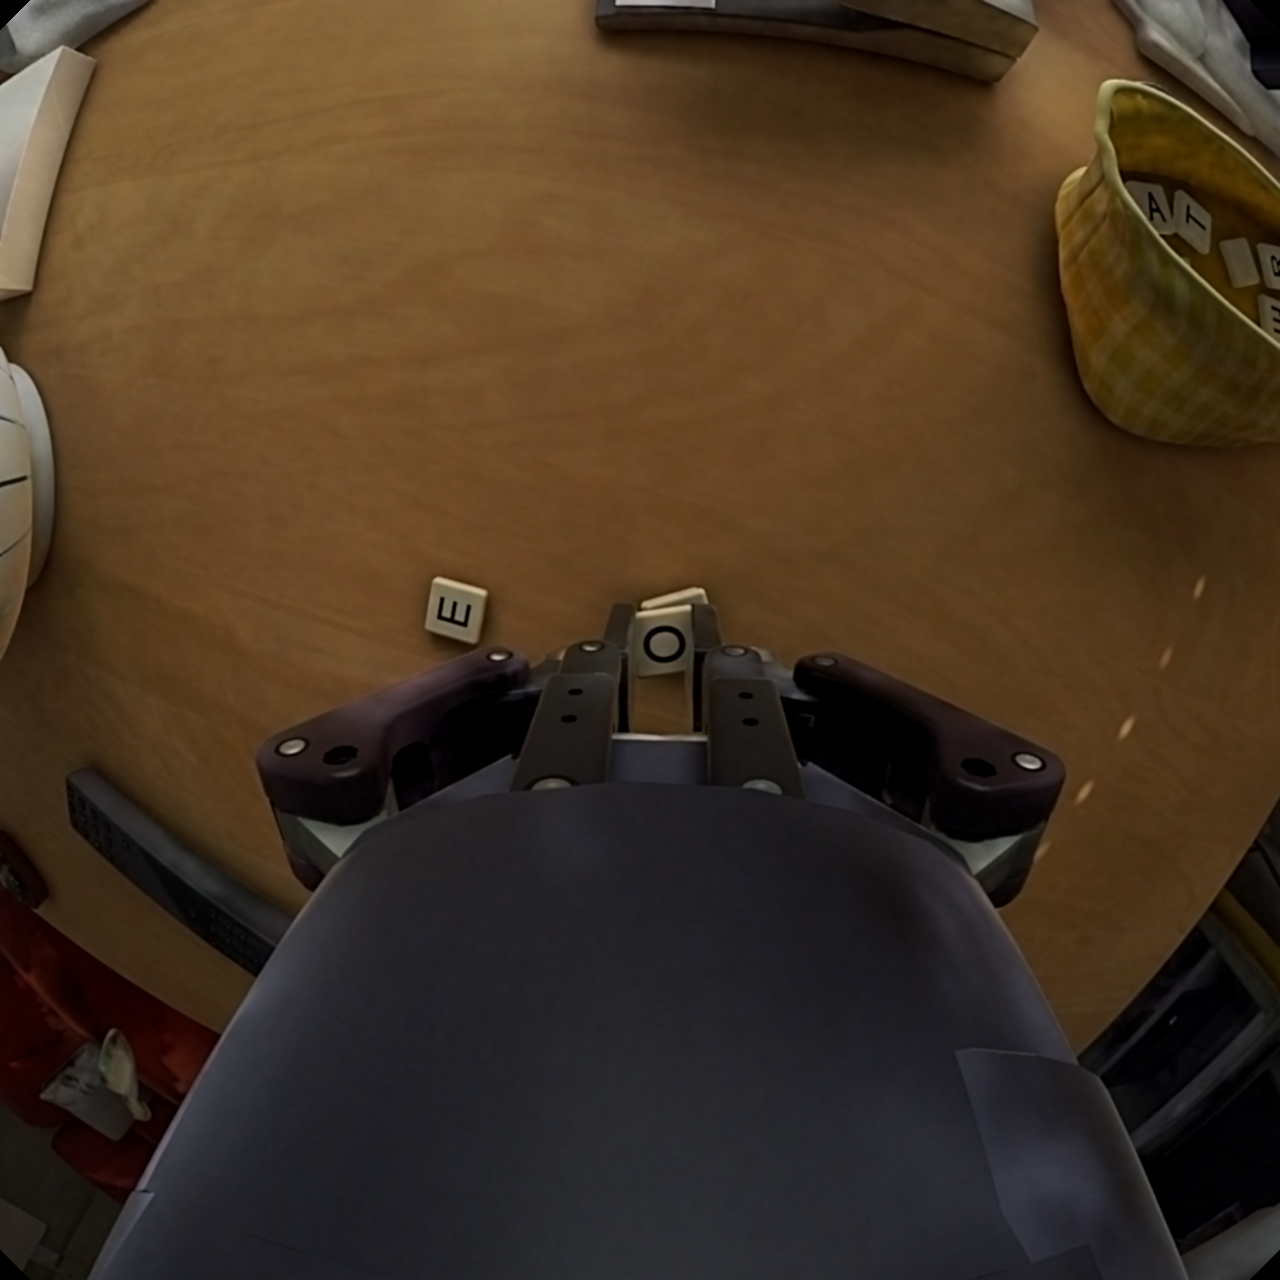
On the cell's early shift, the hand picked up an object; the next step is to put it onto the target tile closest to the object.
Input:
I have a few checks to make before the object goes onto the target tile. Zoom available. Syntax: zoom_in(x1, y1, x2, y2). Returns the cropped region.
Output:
zoom_in(540, 510, 750, 720)
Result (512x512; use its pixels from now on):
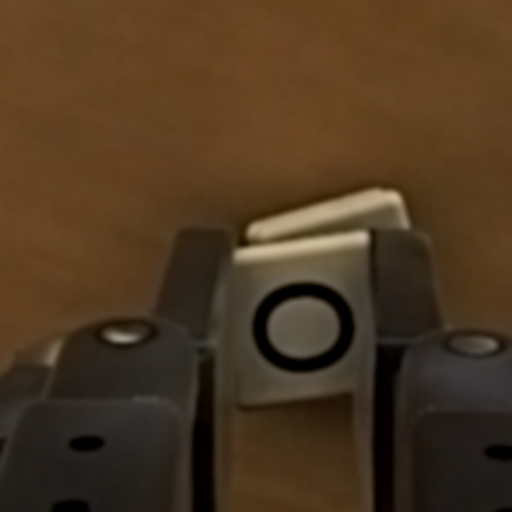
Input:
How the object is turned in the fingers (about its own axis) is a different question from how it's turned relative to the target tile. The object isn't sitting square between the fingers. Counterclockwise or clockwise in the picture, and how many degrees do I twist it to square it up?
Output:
Clockwise, 9.5°
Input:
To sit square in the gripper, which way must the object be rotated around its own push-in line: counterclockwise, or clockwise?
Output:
It must be rotated clockwise, by 9.5 degrees.
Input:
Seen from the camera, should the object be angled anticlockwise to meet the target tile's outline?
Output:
Yes
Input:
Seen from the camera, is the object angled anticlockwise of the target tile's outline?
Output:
No
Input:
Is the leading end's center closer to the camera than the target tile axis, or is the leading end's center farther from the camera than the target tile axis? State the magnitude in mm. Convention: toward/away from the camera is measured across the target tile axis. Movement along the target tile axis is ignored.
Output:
closer, 0.4 mm
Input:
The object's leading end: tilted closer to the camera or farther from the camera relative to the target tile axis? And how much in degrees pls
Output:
farther, 3.9°
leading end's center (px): [303, 317]
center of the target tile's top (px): [347, 284]
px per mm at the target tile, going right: 8.0
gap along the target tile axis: 12.9 mm
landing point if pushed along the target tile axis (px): [304, 282]
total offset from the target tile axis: 5.3 mm
